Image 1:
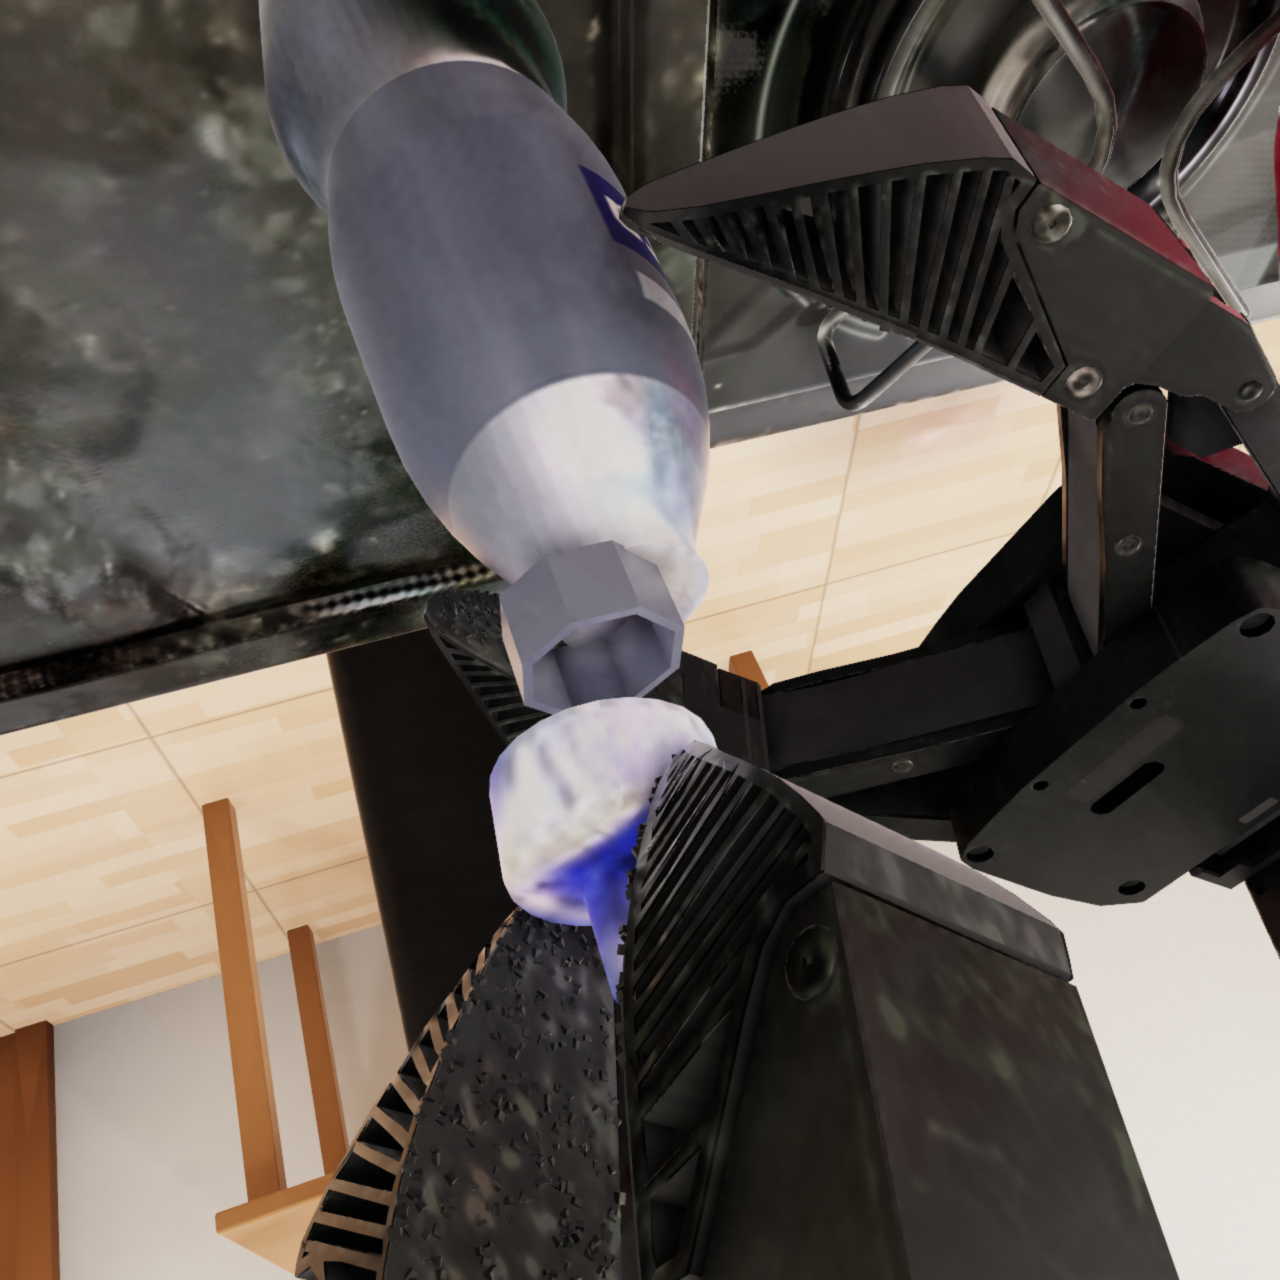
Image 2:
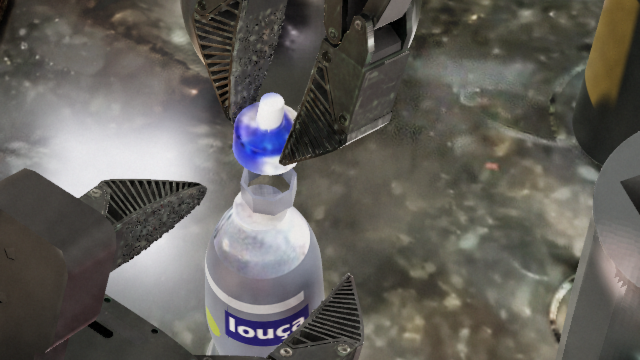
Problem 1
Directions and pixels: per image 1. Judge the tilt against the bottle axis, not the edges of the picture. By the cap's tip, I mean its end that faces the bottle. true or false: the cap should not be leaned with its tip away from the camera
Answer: true

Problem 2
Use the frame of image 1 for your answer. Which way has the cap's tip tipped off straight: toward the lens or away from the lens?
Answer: Away from the lens, by 5.4°.

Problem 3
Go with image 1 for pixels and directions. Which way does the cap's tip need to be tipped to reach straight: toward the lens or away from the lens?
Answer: Toward the lens, by 5.4°.

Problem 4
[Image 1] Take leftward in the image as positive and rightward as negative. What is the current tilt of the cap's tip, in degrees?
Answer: -5.0°

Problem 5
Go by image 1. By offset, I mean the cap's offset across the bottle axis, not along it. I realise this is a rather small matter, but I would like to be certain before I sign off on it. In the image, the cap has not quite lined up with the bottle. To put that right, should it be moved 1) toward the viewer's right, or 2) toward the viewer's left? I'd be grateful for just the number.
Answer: 1
